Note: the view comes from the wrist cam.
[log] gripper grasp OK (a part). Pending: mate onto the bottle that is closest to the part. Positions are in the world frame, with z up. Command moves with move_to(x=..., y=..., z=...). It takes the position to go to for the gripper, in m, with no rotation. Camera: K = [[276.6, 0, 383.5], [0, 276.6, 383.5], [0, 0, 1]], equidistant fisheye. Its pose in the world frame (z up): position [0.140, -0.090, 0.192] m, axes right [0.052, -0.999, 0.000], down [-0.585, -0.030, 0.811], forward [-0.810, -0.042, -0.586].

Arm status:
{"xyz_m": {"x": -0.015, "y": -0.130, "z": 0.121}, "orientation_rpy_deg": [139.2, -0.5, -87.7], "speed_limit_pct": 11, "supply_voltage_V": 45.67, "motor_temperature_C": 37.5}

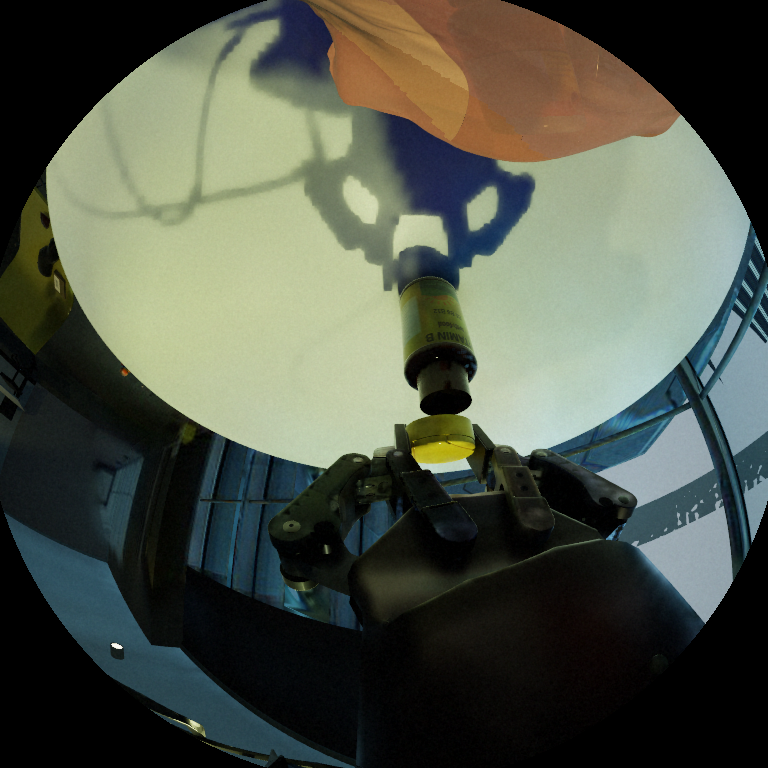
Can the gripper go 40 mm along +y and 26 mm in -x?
move_to(x=-0.041, y=-0.090, z=0.121)
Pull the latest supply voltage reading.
45.67 V
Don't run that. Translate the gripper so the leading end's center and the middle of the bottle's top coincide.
move_to(x=-0.012, y=-0.135, z=0.106)
